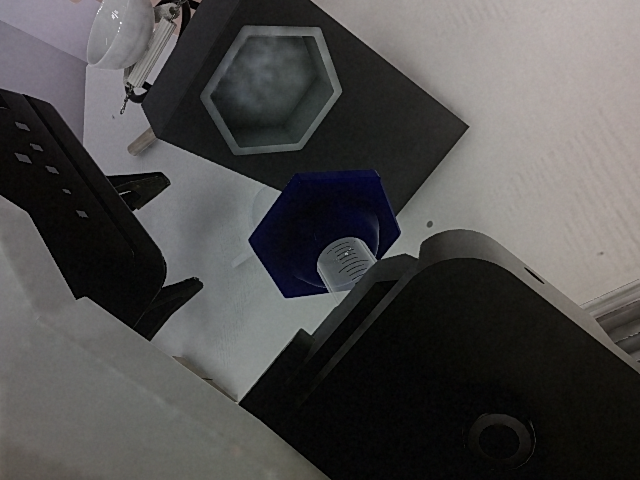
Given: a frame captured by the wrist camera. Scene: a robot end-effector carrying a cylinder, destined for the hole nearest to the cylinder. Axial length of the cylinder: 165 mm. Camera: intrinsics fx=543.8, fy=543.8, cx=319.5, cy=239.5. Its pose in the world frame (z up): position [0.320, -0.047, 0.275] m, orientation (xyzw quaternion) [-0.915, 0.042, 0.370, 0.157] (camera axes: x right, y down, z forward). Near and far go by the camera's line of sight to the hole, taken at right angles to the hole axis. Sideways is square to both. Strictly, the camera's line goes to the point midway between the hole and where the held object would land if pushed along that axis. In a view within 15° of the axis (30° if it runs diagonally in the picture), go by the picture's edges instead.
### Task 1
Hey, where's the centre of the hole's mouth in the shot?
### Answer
[275, 94]
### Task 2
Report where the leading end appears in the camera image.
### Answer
[325, 232]
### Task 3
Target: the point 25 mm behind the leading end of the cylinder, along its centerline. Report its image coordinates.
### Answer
[351, 273]
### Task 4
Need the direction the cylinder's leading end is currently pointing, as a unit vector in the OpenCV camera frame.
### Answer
[-0.34, -0.56, 0.76]
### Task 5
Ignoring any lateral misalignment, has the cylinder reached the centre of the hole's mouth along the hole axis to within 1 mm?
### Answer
no
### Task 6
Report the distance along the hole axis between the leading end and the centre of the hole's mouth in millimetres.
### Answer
89.2 mm
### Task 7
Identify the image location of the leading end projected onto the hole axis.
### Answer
[366, 197]
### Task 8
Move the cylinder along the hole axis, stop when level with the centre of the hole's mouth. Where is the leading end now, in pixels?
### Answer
[244, 121]
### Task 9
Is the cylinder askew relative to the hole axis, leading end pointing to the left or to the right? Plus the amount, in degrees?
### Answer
right, 2°
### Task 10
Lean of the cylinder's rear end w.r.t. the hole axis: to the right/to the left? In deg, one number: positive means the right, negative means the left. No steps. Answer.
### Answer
-2
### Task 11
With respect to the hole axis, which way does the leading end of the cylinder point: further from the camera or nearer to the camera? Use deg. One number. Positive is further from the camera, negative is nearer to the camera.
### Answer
+7
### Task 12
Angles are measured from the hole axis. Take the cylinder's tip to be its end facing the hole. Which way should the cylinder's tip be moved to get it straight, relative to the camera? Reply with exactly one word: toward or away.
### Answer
toward
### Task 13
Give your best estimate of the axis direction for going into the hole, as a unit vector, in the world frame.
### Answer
[-0.64, 0.77, 0.00]
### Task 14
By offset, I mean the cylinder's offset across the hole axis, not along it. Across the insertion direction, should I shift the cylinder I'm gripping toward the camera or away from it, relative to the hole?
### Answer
I should shift it toward the camera.
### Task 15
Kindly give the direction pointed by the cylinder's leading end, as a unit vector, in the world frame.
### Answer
[-0.64, 0.76, -0.13]
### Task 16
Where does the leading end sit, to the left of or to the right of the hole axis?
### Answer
left
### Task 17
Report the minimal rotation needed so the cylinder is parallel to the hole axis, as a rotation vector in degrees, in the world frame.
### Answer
[6, 5, 0]
